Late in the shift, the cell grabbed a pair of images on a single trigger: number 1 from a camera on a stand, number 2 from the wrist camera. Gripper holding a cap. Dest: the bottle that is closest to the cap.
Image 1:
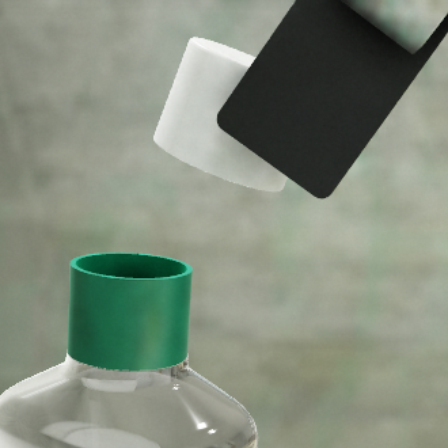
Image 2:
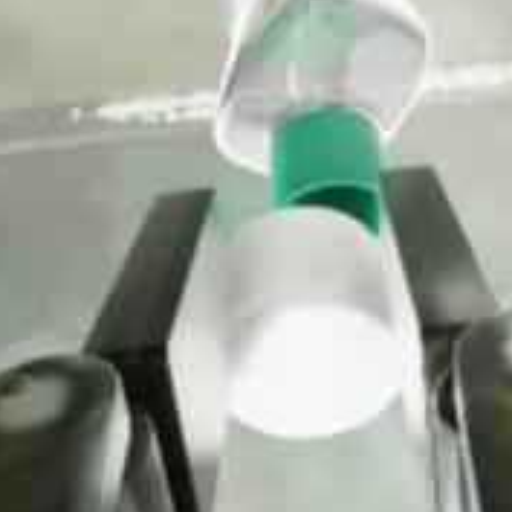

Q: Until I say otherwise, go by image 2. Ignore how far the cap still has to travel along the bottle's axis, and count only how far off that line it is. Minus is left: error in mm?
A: -6 mm
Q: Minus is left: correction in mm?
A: 6 mm
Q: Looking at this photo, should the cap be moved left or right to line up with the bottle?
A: It should be moved right.
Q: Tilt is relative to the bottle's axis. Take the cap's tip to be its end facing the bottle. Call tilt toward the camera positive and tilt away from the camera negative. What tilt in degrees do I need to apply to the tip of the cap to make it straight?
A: +17°
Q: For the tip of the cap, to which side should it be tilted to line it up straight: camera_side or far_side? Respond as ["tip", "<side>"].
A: ["tip", "camera_side"]
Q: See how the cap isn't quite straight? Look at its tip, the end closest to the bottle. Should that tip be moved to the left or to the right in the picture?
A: Right
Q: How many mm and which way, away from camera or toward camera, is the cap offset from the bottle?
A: 13 mm toward the camera.
